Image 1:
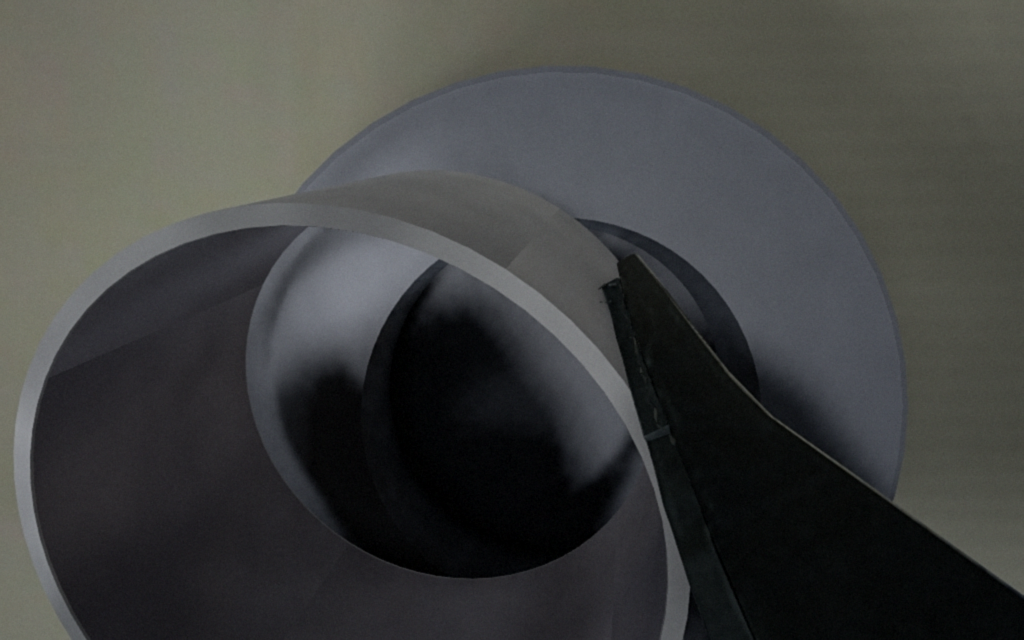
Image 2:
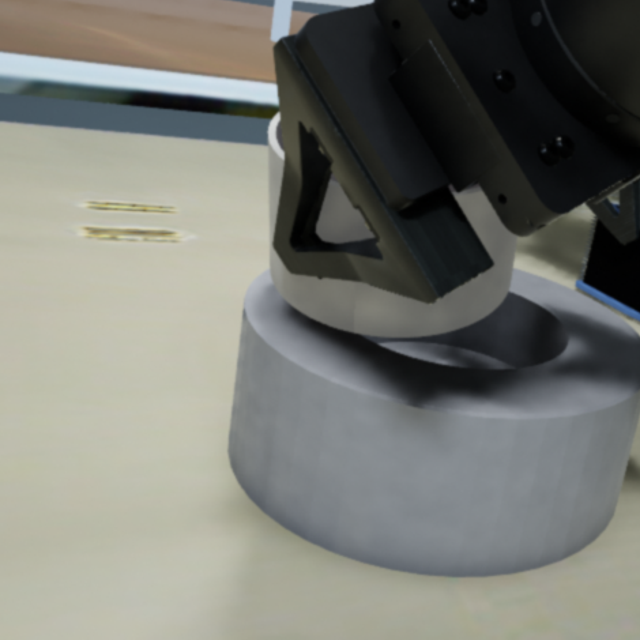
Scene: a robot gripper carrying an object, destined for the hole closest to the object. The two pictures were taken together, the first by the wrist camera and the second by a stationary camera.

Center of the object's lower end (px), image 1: (440, 397)
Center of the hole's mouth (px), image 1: (559, 419)
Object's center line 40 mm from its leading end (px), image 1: (353, 519)
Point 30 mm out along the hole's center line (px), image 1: (569, 462)
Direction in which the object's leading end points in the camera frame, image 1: [0.17, -0.28, 0.95]
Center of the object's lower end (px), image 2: (393, 265)
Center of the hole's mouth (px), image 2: (454, 316)
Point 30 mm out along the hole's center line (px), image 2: (469, 234)
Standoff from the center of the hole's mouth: 15.1 mm
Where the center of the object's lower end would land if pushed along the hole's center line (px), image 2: (386, 306)
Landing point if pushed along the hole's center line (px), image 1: (450, 382)

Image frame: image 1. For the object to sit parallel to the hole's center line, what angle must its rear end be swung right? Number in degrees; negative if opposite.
8.7

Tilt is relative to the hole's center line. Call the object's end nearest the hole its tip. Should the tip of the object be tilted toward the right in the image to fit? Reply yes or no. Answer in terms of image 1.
no

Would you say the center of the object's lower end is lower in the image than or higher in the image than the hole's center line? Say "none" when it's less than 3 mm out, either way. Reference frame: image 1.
Higher

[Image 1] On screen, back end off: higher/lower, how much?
Lower, 11.1°

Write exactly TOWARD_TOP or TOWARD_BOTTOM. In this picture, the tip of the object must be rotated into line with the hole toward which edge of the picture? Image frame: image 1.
TOWARD_BOTTOM

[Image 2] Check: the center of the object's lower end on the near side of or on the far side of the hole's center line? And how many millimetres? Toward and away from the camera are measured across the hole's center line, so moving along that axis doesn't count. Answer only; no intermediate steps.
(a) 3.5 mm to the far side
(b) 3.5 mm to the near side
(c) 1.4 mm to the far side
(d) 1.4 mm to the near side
d

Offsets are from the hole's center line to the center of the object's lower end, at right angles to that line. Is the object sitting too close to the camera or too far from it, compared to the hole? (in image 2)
Too close
